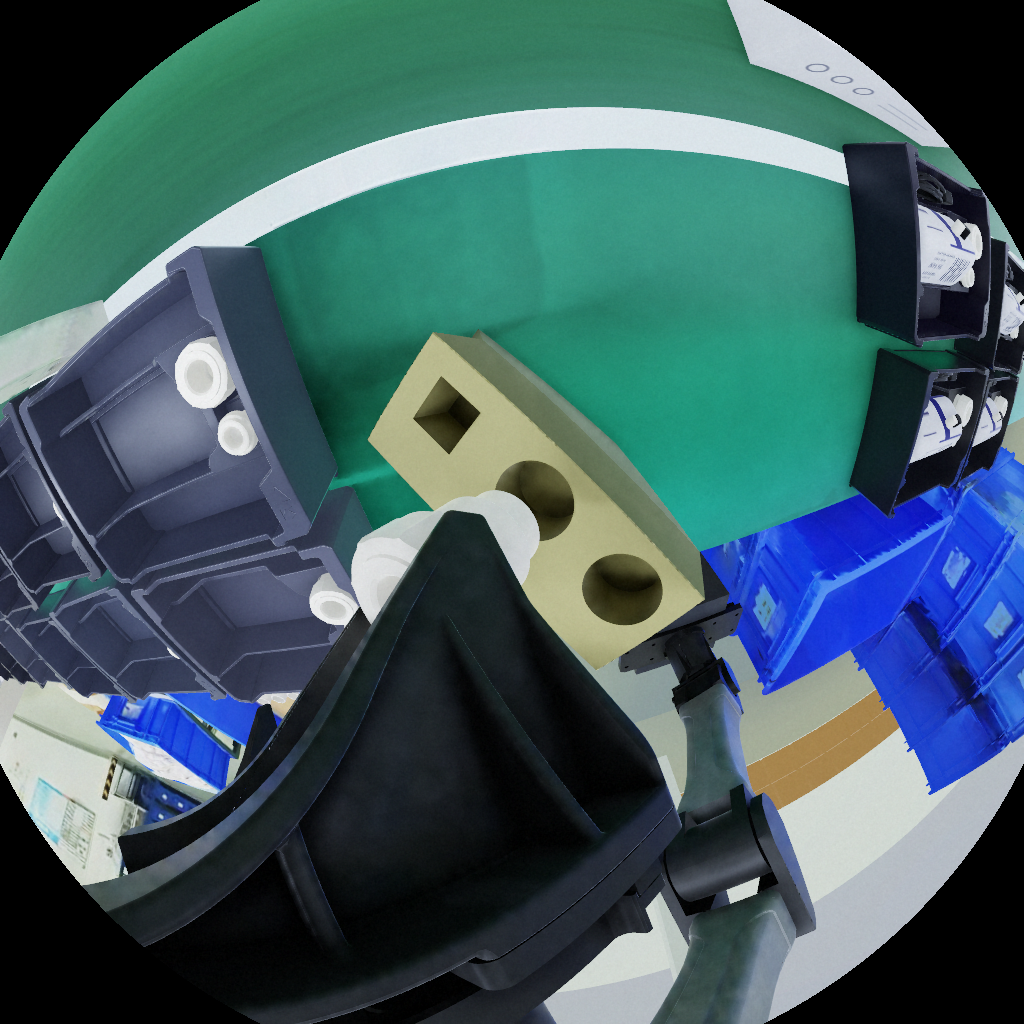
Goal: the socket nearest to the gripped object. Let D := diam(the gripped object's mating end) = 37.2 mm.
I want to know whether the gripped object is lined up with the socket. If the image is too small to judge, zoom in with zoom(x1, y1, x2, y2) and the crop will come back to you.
zoom(440, 380, 630, 570)
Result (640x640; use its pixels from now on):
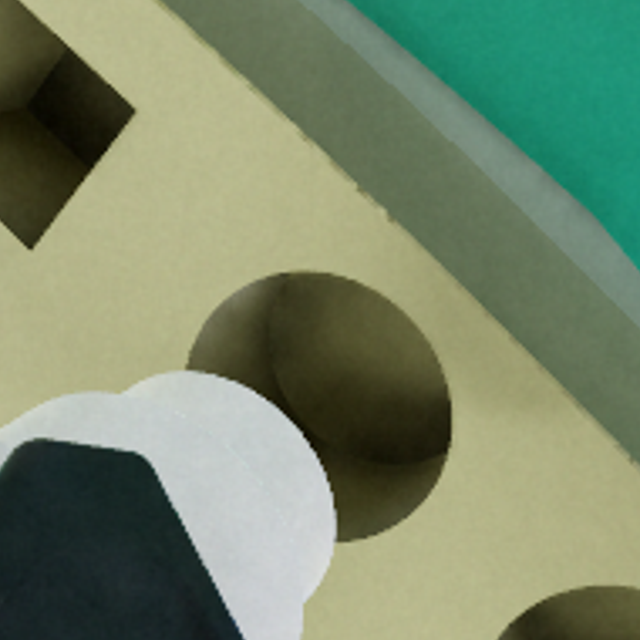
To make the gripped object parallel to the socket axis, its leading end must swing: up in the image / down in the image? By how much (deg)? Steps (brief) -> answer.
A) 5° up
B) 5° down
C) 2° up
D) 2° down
Leading end at (211, 499)
10 mm back along its center line: (166, 538)
If it were straight, that would be at (173, 532)
The difference has a component of 7.0 px down in the image
At about 8.89 px/mm, that's 7.0 / 8.89 = 0.8 mm
Its back end leans asin(0.8 / 10) = 5° that way, so its leading end points up in the image
So: B
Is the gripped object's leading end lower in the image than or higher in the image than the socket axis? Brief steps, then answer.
Leading end at (211, 499), socket at (313, 411)
Gap along the axis ≈ 38.6 mm
Pushed straight in, it lands at (325, 399)
Its miss has a component of 13.0 px up in the image
Scale that way ≈ 7.04 px/mm
Offset = 13.0 / 7.04 = 1.8 mm
So: Higher
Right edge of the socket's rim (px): (452, 428)
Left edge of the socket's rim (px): (183, 394)
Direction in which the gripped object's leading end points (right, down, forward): [0.45, -0.37, 0.81]
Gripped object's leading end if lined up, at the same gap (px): (198, 512)
